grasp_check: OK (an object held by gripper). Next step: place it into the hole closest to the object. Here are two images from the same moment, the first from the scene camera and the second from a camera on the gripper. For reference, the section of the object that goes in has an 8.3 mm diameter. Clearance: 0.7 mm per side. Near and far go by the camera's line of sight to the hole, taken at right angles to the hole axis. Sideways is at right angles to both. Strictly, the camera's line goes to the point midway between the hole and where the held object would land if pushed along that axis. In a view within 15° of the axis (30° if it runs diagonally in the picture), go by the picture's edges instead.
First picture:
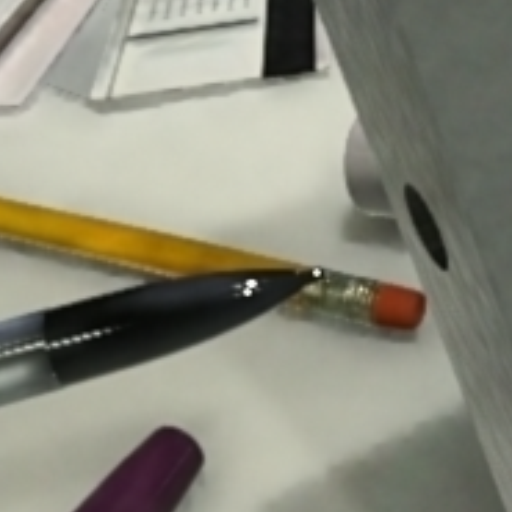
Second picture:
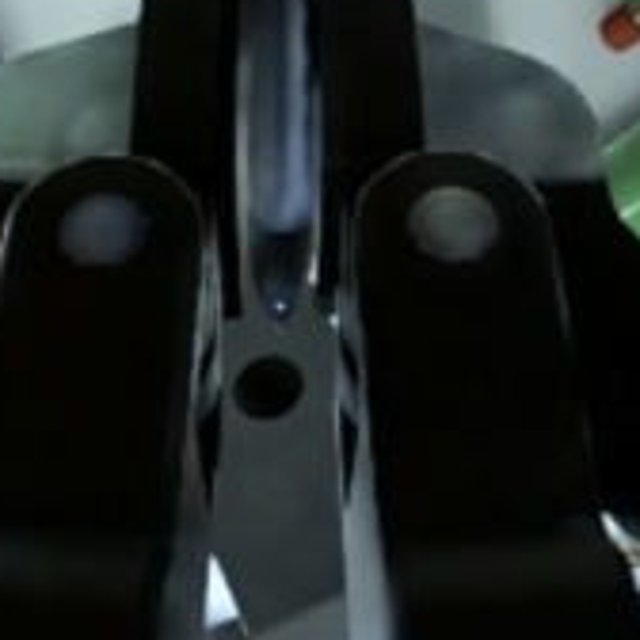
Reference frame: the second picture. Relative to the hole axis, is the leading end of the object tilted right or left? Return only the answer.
Left
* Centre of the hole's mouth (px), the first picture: (425, 227)
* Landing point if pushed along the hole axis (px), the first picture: (414, 232)
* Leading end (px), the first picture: (324, 273)
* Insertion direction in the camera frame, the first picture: [0.89, -0.38, 0.25]
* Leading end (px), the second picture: (280, 324)
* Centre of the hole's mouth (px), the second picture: (268, 387)
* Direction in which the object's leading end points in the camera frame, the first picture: [0.96, -0.26, 0.04]
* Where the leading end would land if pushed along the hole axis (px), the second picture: (300, 360)
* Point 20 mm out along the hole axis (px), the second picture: (225, 319)
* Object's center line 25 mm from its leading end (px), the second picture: (280, 218)
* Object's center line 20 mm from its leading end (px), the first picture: (137, 325)

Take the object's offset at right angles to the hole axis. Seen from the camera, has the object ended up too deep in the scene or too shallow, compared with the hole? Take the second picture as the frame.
Too deep

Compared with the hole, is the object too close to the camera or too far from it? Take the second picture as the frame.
Too far

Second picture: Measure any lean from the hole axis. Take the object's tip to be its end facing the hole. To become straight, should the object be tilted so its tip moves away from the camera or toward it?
It should be tilted so its tip moves toward the camera.

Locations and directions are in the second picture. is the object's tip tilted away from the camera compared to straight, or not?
yes

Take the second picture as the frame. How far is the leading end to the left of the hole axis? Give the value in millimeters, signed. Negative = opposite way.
-5.6

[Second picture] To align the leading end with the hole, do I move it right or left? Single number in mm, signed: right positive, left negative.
-5.6

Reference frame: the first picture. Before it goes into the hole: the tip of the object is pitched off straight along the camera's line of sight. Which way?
Toward the lens

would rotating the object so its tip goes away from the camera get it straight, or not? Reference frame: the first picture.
yes
